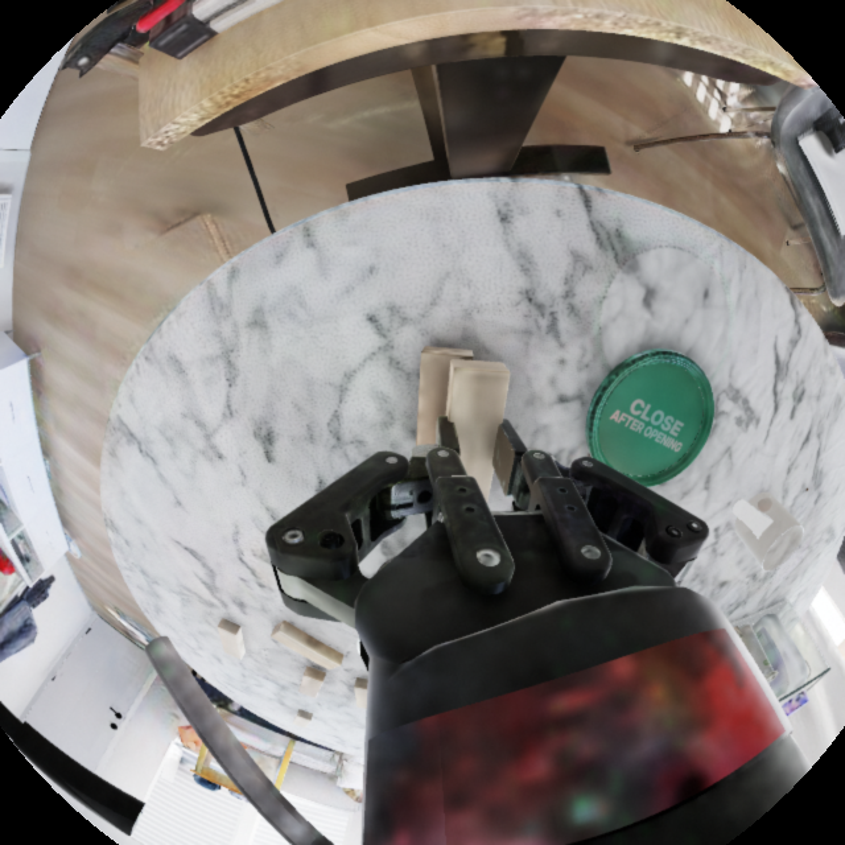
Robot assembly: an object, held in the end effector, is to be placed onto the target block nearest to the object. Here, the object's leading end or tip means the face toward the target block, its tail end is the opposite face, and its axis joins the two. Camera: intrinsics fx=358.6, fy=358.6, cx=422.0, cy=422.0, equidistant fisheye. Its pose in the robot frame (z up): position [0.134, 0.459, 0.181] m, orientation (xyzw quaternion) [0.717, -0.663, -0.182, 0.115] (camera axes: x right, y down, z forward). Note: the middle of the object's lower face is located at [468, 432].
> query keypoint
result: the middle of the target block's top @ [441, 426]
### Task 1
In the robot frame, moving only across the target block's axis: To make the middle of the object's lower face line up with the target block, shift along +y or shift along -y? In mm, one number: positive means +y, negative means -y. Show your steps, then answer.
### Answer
Move right ≈ -13.9 mm, along [0.03, -1.00, 0.00]
Move farther from the camera ≈ -1.3 mm, along [-1.00, -0.03, 0.00]
y: -13.9 × -1.0 + -1.3 × -0.03 = 13.9 mm
Answer: 13.9
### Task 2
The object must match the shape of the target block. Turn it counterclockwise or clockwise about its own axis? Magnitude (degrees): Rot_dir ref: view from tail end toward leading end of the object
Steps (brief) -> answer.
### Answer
Across its leading end, its midline runs from [443, 431] to [492, 433]
Matched to the target block, that would run from [443, 431] to [492, 433]
So it's rolled about 0°
Answer: 0°
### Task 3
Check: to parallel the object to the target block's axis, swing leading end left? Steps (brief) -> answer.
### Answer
Leading end at [468, 432]
10 mm back along its center line: [471, 442]
If it were straight, that would be at [468, 441]
The difference has a component of 2.7 px right
At about 2.08 px/mm, that's 2.7 / 2.08 = 1.3 mm
Its tail end leans asin(1.3 / 10) = 7° that way, so its leading end points left
Answer: no
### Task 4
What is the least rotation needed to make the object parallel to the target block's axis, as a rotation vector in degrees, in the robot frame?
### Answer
[-8, 2, 0]
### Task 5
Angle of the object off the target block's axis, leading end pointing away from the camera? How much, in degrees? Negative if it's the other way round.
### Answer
-2
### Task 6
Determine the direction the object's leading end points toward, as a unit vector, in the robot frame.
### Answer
[0.03, 0.13, -0.99]
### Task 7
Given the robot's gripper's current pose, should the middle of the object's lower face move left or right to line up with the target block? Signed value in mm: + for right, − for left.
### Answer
-13.9
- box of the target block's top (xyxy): [413, 351, 474, 490]
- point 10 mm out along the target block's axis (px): [440, 434]
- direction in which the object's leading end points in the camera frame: [-0.02, -0.44, 0.90]
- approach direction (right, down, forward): [0.11, -0.41, 0.91]
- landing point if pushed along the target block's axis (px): [468, 430]
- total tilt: 8°
